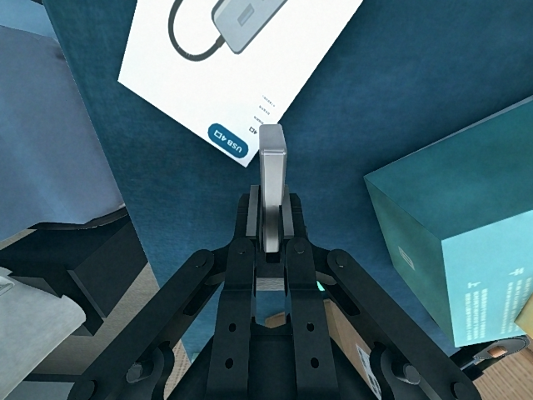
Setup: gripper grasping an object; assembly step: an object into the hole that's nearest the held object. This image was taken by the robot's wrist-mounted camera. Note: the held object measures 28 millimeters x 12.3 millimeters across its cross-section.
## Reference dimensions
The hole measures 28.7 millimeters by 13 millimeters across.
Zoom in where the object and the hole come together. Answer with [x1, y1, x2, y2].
[170, 120, 360, 310]
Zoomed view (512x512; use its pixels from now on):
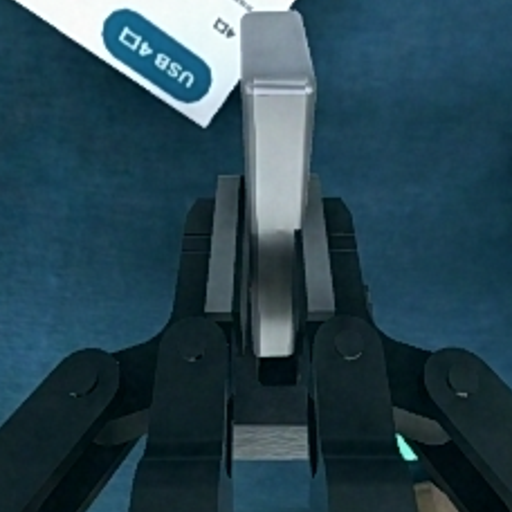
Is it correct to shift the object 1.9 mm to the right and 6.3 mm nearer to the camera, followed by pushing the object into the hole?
Not yet. Turn the object 2 degrees clockwise, as seen from its tail end. Then make that move, and guide it straight in.
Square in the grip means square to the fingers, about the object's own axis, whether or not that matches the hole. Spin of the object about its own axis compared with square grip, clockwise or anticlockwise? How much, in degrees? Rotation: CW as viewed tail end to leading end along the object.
2 degrees anticlockwise
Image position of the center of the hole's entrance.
(277, 341)
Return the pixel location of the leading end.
(271, 318)
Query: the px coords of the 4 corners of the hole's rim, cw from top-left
(257, 302), (295, 302), (300, 385), (256, 385)
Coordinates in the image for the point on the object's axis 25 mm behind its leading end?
(272, 272)
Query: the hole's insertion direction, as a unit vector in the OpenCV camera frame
[0.03, 0.67, 0.74]
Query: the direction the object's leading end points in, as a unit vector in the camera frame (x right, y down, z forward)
[0.01, 0.68, 0.73]
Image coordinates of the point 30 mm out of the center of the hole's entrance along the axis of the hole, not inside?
(277, 289)
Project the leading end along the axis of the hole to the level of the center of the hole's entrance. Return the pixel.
(271, 323)
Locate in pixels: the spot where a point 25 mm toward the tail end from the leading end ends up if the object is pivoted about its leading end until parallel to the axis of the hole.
(270, 273)
